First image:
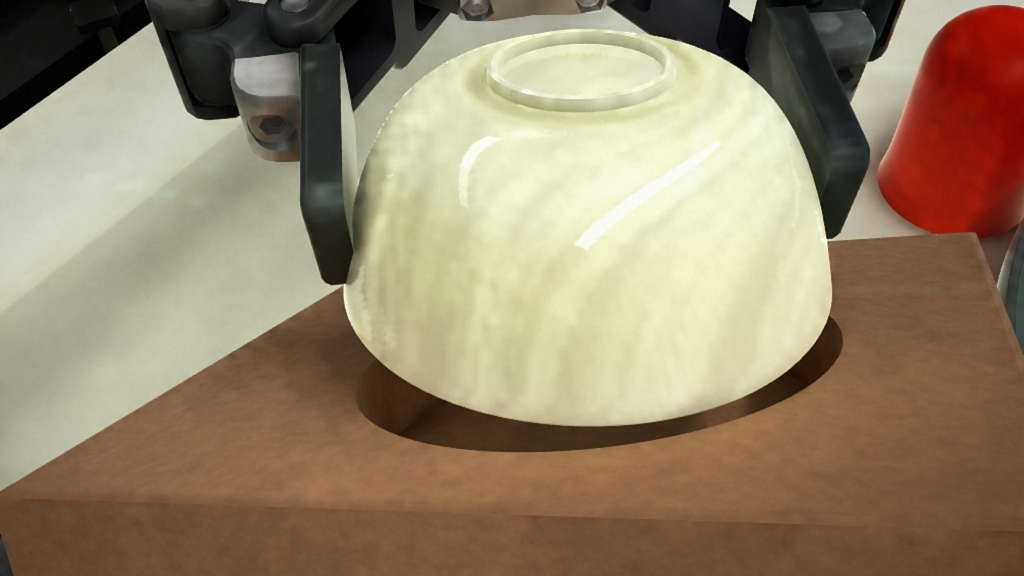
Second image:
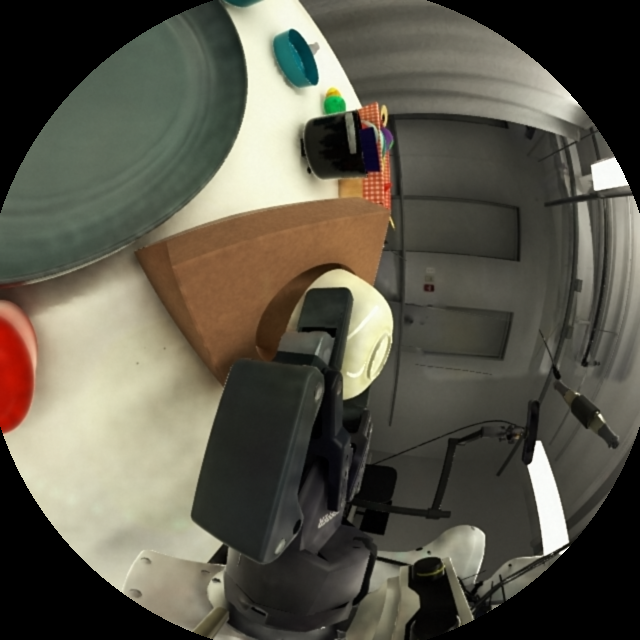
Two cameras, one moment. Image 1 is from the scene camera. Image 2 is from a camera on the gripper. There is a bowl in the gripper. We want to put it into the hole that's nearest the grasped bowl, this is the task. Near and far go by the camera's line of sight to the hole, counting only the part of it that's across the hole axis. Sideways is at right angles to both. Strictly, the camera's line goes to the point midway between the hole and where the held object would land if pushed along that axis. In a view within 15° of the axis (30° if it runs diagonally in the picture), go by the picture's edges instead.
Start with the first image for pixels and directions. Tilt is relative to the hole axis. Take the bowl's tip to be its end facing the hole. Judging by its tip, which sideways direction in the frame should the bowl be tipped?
Right

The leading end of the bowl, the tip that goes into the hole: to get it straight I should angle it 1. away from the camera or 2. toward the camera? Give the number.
2

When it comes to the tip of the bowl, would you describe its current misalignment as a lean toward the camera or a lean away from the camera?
Away
